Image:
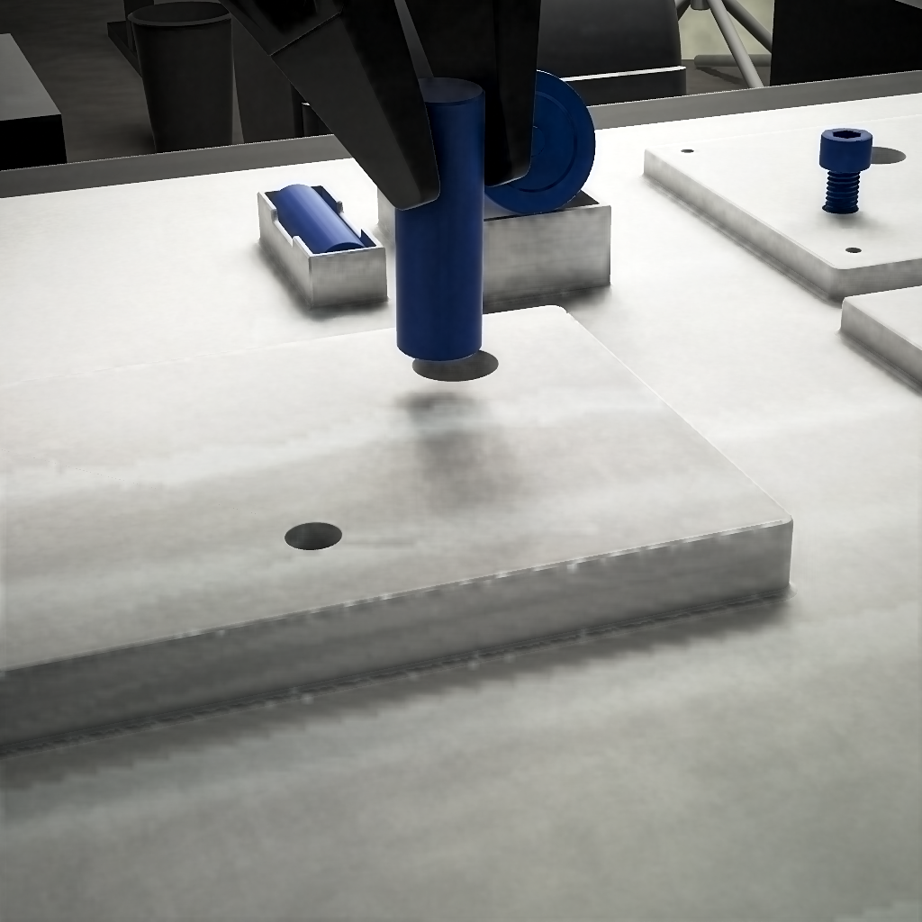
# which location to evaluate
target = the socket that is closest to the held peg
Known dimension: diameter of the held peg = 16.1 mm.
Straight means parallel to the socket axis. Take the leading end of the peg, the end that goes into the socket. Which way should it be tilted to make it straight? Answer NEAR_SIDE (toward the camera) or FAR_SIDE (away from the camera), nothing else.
NEAR_SIDE
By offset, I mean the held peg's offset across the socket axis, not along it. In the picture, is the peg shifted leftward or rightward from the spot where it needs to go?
It's shifted leftward.
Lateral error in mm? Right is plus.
-3.0 mm
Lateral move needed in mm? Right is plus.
3.0 mm
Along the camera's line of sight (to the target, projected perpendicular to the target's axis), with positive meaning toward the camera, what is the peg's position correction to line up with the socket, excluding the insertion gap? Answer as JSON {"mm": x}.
{"mm": -11.0}
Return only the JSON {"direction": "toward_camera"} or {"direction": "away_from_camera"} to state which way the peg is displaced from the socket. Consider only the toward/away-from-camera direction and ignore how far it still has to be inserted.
{"direction": "toward_camera"}
